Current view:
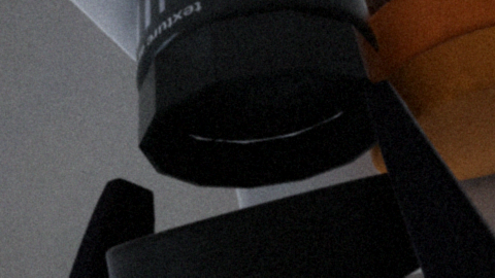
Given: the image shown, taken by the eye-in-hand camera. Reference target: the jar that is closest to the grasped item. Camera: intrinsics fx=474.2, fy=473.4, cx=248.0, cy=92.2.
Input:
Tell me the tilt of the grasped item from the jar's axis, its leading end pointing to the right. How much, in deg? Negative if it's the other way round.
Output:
-7

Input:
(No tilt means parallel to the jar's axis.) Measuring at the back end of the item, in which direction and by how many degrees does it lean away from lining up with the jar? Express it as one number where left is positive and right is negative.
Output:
-7°

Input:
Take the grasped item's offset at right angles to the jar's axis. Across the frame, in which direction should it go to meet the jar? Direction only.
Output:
right

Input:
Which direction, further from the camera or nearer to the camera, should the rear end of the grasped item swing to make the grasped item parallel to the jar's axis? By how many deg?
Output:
16 deg nearer

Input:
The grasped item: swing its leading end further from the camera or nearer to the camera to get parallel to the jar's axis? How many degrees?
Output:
16 deg further

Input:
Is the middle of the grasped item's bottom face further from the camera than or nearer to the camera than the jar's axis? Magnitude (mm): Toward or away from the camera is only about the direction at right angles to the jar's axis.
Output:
3.6 mm further

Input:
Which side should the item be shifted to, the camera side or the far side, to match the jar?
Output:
The camera side, 3.6 mm.
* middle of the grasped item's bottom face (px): (256, 210)
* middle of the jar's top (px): (268, 142)
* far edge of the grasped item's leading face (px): (255, 214)
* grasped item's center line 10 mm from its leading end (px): (266, 251)
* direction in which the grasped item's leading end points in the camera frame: [-0.25, -0.93, 0.26]
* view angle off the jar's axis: 64 deg
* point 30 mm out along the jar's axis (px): (286, 260)
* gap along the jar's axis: 16.5 mm
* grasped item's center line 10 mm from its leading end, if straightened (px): (261, 251)
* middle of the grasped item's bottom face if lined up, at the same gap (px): (278, 202)
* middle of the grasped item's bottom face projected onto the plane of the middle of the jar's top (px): (248, 150)
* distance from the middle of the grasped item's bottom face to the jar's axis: 6.7 mm
